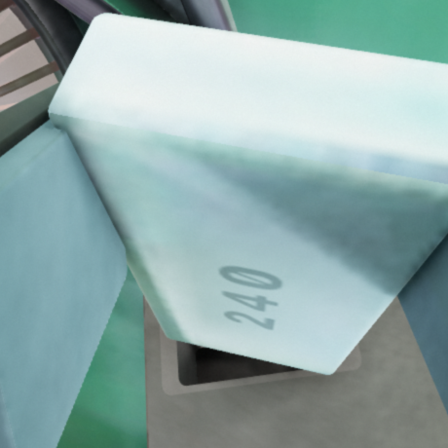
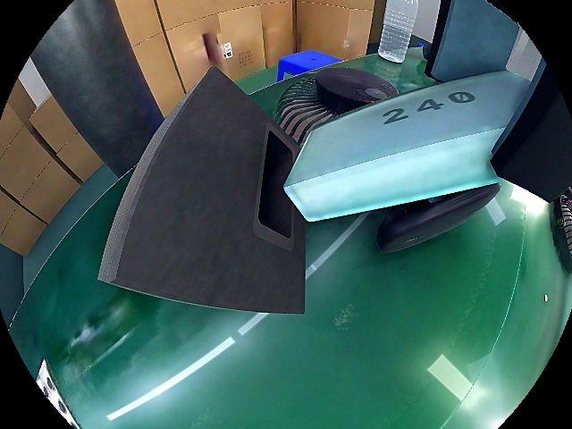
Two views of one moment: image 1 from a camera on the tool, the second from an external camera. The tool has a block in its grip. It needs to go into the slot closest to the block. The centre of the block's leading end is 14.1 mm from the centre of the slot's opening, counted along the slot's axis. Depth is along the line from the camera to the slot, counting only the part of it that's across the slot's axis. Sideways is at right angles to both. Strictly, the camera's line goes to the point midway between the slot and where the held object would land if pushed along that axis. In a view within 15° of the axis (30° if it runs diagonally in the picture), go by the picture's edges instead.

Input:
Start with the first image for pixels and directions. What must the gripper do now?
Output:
Tilt the block's back end 5° left, pivoting on its leading end. Roll it 19° counterclockwise, as seen from its back end. Then guide it straight in.

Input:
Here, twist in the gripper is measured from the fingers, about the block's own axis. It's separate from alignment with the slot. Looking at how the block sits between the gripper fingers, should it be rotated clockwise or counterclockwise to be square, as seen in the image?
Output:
Counterclockwise

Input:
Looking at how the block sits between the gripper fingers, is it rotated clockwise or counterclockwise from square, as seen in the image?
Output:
Clockwise
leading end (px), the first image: (253, 327)
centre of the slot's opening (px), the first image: (256, 342)
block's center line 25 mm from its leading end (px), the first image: (255, 295)
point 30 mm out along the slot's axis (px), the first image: (247, 309)
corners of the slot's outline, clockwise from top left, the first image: (175, 322), (331, 299), (344, 363), (179, 386)
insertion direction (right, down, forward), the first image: [0.11, 0.48, 0.87]
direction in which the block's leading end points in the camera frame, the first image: [0.02, 0.48, 0.88]
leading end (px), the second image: (310, 166)
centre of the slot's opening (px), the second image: (279, 179)
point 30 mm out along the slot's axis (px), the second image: (349, 149)
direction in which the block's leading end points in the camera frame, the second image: [-0.79, 0.18, 0.59]
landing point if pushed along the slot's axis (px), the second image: (279, 179)
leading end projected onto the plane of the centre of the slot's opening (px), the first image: (257, 341)
